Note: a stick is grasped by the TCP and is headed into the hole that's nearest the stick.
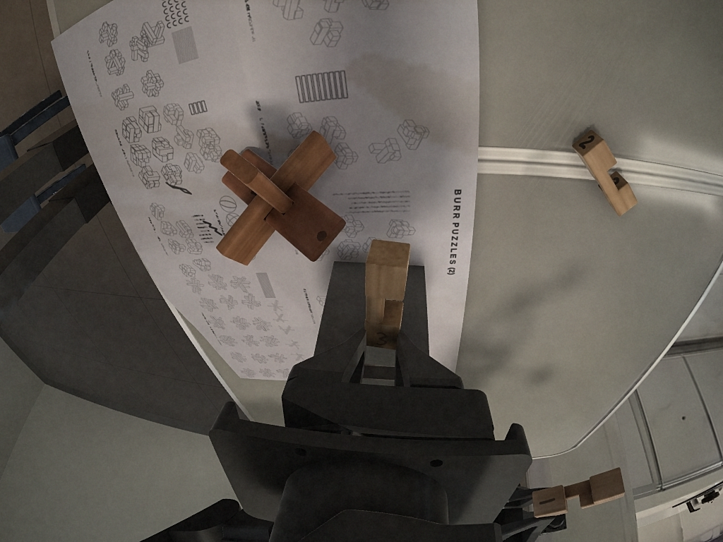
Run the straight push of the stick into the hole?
No. Turn the stick 6° counterclockwise, as seen from its back end. Then slide it straight in.

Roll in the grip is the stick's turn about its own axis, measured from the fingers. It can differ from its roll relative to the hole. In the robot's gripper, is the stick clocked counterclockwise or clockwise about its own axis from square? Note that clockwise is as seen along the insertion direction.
clockwise
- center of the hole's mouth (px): [381, 350]
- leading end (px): [382, 335]
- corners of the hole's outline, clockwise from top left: [365, 335], [399, 337], [398, 365], [362, 363]
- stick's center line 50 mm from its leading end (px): [387, 271]
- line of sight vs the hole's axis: 35°
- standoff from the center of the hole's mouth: 15.1 mm
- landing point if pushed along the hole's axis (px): [381, 350]
